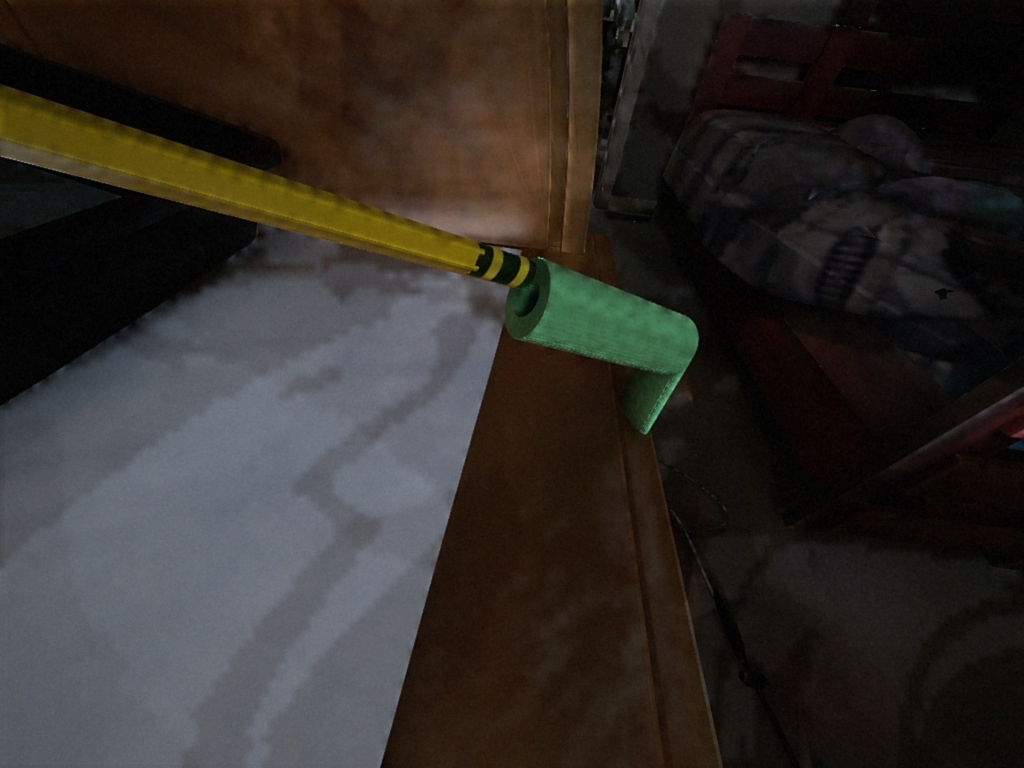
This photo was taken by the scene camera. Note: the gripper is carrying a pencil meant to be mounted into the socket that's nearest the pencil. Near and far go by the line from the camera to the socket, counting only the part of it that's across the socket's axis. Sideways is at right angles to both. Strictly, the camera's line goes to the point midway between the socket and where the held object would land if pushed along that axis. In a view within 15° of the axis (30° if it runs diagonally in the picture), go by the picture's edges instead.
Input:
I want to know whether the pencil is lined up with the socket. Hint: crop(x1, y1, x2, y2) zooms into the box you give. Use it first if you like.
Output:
crop(350, 160, 590, 400)
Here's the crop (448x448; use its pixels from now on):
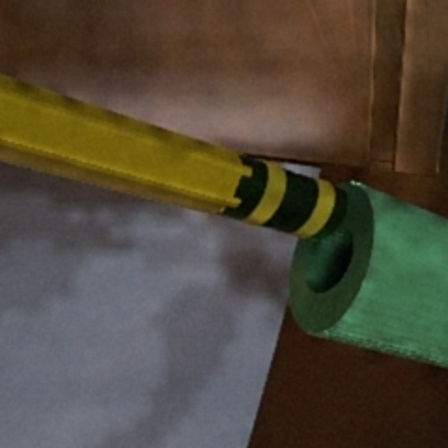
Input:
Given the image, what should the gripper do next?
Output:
Tilt the pencil's rear end 3° toward the top of the picture and 7° away from the viewer, pivoting on its leading end. Move the pencil 5.1 mm toward the bottom of the picture and 2.0 mm away from the viewer. Then guide it straight in.
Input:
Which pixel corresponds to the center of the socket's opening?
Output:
[327, 259]
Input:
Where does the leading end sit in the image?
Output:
[334, 214]
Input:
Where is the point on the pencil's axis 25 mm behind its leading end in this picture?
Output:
[128, 154]
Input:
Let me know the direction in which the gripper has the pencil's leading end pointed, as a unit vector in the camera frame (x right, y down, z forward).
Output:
[0.80, 0.04, 0.60]
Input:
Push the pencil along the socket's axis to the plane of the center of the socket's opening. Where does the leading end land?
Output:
[348, 220]
